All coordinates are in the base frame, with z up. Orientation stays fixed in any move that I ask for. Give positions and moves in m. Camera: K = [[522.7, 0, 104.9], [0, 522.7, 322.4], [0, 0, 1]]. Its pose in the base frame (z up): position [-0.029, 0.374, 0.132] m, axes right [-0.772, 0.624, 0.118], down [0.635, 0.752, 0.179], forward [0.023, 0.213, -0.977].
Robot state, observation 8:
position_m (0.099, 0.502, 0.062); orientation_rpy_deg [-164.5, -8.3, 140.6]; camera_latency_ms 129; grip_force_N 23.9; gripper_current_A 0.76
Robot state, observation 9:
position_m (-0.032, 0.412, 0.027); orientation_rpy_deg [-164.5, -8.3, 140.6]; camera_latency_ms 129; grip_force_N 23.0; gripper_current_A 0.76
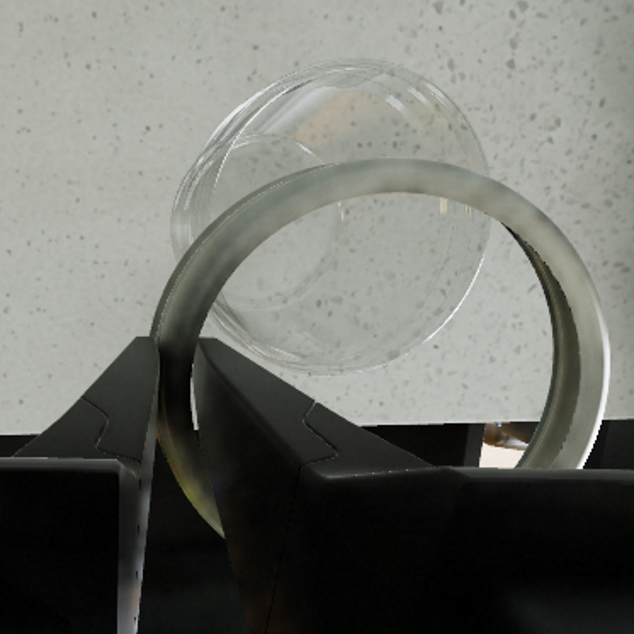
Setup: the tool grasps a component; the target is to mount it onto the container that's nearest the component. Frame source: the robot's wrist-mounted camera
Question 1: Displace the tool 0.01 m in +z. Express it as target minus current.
(0.000, 0.000, 0.010)
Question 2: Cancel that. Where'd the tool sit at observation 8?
(0.099, 0.502, 0.062)
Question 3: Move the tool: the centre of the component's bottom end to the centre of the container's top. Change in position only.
(-0.031, -0.016, -0.027)
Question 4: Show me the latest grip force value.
23.0 N
